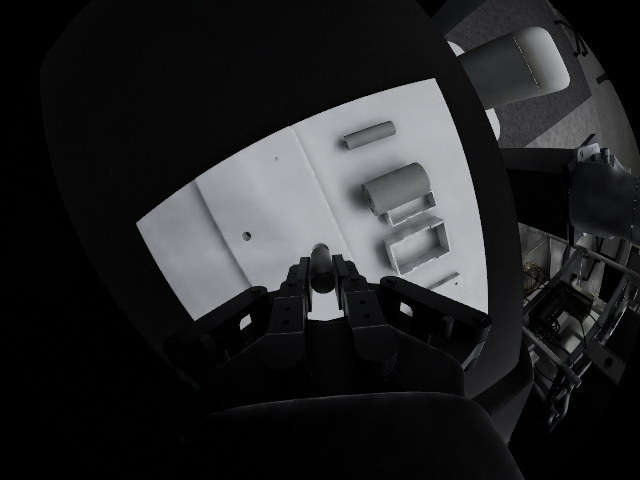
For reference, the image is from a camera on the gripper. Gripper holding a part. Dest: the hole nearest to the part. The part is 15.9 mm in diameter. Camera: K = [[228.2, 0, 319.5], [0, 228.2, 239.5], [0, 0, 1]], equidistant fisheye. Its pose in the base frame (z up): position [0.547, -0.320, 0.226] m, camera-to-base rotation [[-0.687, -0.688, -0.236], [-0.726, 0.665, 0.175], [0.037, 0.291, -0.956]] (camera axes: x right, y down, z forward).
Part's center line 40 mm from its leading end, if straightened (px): x=322, y=277
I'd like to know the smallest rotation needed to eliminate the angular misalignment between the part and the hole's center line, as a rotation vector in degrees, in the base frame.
[0, 0, 0]
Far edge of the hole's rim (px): x=321, y=259
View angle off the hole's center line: 20°
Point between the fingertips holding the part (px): x=322, y=272
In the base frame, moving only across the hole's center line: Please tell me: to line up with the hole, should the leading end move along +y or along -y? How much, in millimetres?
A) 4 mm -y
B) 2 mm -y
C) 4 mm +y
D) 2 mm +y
C
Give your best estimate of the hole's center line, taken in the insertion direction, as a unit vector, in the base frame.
[0.00, 0.00, -1.00]
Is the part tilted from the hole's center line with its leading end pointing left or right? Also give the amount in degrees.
0°
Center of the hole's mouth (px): x=320, y=251
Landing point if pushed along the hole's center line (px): x=319, y=244
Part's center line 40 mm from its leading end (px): x=322, y=276
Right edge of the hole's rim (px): x=329, y=250
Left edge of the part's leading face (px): x=310, y=256
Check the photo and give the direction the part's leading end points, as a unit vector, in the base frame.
[-0.01, 0.01, -1.00]
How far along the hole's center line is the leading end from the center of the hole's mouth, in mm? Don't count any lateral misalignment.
Can't tell exactly at this size: roughly 19 to 42 mm. A closer look would settle it.
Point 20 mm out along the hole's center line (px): x=321, y=259
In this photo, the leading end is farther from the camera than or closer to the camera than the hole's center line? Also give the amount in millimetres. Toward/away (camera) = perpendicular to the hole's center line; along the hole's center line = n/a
Closer, 7 mm
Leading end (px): x=320, y=255
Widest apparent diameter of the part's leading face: 19 px
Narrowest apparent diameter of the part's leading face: 18 px
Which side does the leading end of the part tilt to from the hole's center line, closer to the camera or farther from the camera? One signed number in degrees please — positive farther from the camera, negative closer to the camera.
1
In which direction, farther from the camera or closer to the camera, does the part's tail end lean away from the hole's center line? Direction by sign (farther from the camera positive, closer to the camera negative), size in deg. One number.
-1
